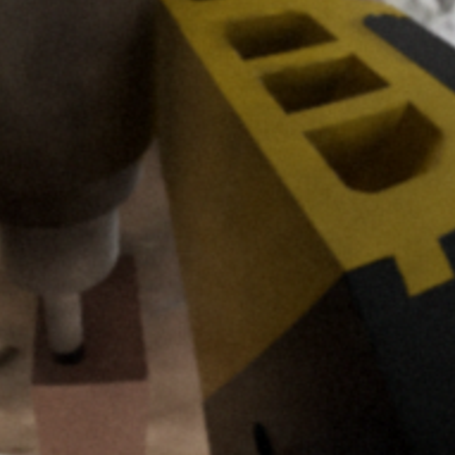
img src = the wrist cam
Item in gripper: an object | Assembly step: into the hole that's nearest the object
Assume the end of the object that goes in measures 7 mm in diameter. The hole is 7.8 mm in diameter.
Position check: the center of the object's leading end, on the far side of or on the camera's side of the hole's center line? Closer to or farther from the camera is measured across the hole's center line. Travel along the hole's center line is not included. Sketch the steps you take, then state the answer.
Leading end at (65, 341), hole at (67, 352)
Gap along the axis ≈ 1.6 mm
Pushed straight in, it lands at (65, 345)
Its miss has a component of 6.8 px away from the camera
Scale that way ≈ 3.27 px/mm
Offset = 6.8 / 3.27 = 2.1 mm
Final answer: Far side

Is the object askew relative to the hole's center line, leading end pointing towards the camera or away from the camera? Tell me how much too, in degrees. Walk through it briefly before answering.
If it were straight, the object would be seen about 38° from end-on
It's seen about 33° from end-on
Its tail end leans 38 - 33 = 5° towards the camera, so its leading end points away from the camera
Final answer: Away, 5 degrees

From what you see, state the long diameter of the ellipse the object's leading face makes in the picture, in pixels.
33 px

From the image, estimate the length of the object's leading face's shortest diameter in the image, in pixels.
24 px

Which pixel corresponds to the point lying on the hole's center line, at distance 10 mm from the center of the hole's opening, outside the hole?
(65, 326)
